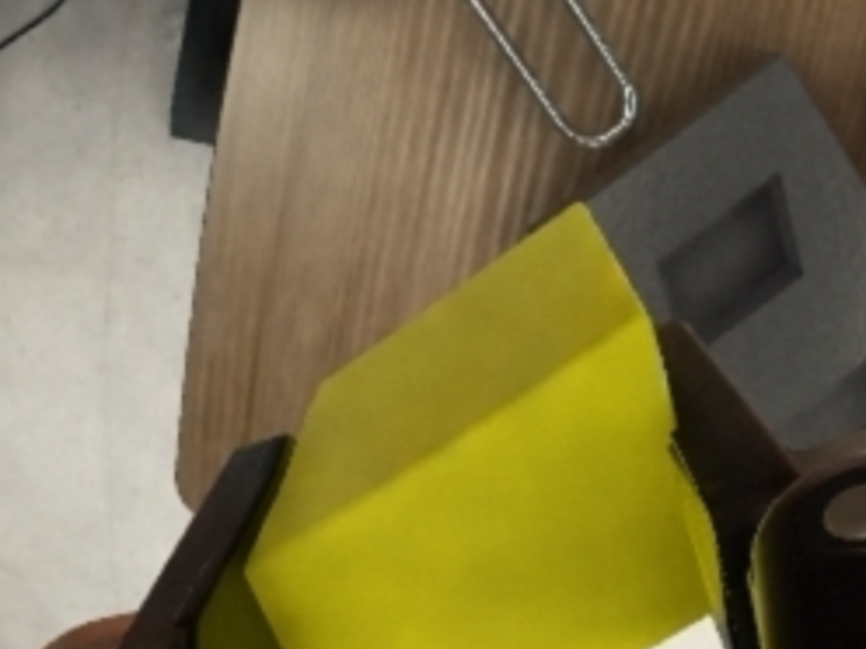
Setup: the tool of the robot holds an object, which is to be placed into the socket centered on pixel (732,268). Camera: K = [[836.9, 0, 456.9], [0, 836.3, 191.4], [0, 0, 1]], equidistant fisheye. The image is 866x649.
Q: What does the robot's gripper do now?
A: Move the object 67 mm to the right and 14 mm toward the bottom of the picture. Then guide it straight in.
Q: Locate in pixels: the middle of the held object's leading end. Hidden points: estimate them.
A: (480, 398)
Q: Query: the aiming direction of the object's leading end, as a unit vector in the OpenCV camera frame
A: [0.03, -0.19, 0.98]
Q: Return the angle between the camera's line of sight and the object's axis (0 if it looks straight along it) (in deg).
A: 25 degrees
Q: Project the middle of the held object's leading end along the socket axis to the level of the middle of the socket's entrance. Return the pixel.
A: (481, 217)
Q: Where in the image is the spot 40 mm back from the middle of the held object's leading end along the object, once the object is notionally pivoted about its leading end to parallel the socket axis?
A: (479, 594)
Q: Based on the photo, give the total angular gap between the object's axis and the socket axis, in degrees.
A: 1 degree
